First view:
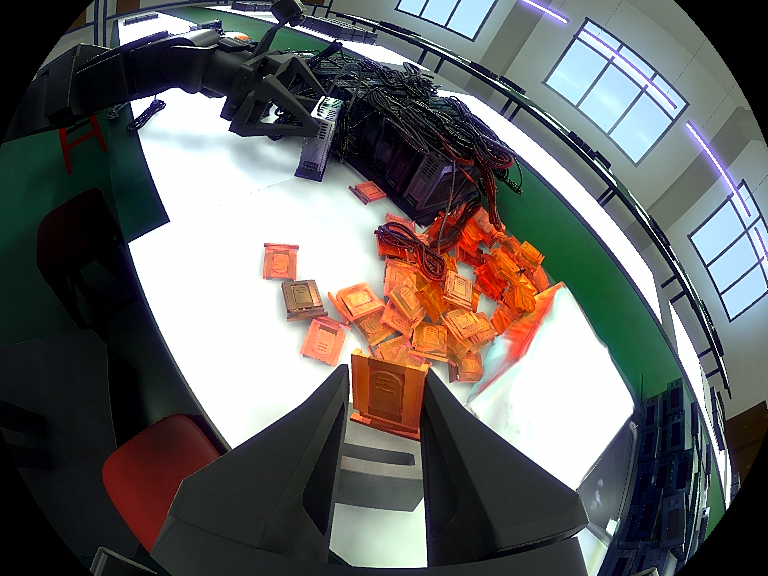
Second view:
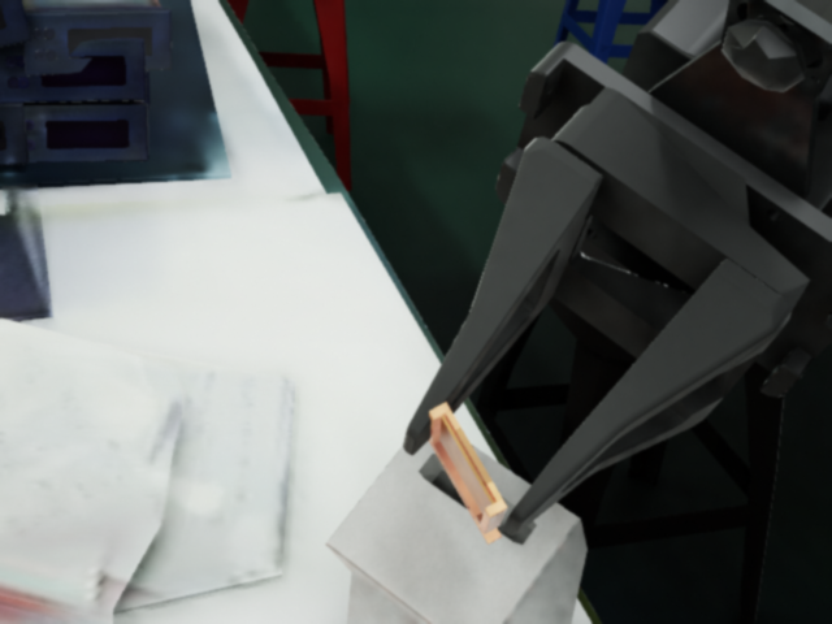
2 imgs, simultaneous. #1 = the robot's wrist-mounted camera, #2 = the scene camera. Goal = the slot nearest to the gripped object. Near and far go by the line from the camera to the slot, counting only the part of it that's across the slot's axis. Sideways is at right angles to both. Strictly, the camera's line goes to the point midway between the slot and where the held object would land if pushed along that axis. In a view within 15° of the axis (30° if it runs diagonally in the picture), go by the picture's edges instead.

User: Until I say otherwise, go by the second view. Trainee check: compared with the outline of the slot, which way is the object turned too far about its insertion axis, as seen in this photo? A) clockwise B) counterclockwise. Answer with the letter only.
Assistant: A
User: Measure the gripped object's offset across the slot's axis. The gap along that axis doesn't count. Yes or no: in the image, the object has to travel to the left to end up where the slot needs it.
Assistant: No
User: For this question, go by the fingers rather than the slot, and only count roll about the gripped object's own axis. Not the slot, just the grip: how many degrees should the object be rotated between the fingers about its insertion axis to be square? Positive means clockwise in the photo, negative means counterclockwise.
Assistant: -22°
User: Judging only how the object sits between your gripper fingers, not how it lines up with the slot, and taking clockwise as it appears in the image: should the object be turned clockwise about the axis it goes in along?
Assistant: No
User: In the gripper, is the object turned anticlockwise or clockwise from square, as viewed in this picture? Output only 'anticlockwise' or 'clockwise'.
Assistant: clockwise
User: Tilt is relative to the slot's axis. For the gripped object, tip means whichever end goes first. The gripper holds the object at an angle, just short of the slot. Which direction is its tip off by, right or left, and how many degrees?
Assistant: Left, 6 degrees
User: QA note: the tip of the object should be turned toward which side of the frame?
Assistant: Right
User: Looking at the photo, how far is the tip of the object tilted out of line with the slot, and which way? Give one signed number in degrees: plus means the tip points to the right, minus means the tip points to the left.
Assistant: -6°
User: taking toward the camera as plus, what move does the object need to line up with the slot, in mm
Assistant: -1 mm
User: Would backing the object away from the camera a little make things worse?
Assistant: No
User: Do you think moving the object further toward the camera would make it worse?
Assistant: Yes
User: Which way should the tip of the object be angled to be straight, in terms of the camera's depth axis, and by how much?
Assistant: Toward the camera, 11°
